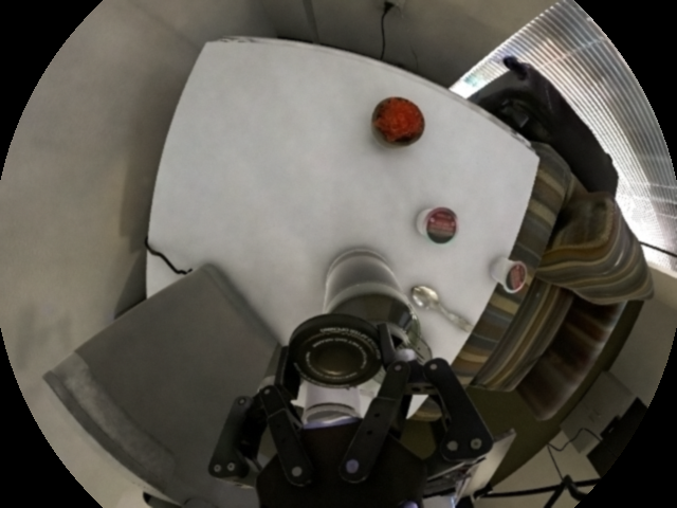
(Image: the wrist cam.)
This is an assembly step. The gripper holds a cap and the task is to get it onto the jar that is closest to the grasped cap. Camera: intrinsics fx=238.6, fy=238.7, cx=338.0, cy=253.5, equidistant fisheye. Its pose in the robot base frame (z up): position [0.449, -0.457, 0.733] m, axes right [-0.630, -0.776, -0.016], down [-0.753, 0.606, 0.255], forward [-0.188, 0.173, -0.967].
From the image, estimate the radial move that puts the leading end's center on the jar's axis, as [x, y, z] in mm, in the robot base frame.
[-30.4, -12.4, 0.0]

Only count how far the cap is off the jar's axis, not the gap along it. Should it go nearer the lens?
No

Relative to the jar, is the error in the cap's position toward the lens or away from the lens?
Toward the lens

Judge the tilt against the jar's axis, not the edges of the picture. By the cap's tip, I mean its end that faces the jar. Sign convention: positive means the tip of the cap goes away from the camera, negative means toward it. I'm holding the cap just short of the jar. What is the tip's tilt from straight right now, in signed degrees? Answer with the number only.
-6

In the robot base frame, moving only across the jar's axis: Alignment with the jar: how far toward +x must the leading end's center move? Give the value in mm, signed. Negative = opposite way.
-30.4

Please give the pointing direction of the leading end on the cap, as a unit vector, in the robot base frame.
[0.09, -0.06, -0.99]
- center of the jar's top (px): [374, 362]
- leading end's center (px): [336, 351]
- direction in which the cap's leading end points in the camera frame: [0.01, -0.36, 0.93]
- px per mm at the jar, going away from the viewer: 1.0
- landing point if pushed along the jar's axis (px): [336, 346]
